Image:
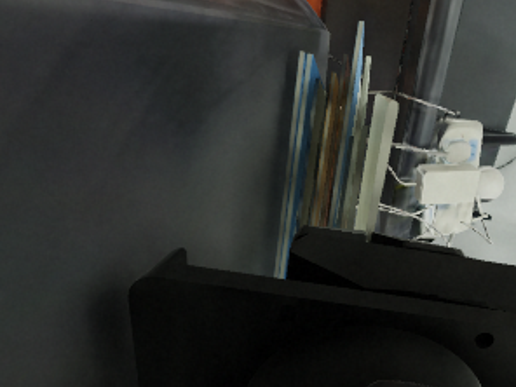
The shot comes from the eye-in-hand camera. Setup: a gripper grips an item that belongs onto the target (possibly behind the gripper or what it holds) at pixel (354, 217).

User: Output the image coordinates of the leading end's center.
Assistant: [363, 195]
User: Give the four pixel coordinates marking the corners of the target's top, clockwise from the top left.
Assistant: [370, 125], [340, 317], [345, 267], [362, 159]
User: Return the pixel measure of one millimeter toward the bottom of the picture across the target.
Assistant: 1.4
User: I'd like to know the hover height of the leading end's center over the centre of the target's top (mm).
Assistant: 3.8
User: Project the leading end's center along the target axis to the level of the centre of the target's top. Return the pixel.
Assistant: [358, 194]
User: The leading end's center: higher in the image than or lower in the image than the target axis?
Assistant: Higher
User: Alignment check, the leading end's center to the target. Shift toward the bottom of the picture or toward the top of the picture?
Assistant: Down
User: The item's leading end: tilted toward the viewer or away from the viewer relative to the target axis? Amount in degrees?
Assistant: 1° toward
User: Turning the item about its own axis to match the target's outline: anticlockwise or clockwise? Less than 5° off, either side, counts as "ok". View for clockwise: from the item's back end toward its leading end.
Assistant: Clockwise
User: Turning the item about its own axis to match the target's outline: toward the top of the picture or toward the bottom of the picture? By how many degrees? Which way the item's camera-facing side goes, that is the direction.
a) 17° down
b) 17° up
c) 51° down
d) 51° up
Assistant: b
